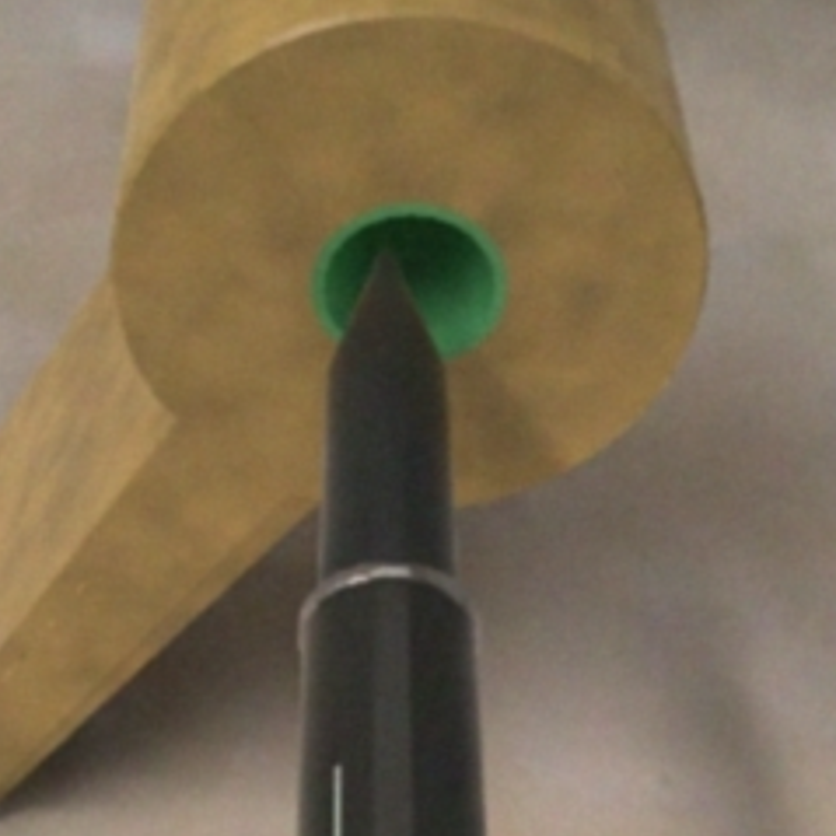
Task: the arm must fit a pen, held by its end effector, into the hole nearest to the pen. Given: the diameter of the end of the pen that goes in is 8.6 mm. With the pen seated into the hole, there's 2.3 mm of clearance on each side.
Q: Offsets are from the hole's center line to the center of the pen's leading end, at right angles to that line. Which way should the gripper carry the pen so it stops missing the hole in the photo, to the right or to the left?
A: It should carry it to the right.

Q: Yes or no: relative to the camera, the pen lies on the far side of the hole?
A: No
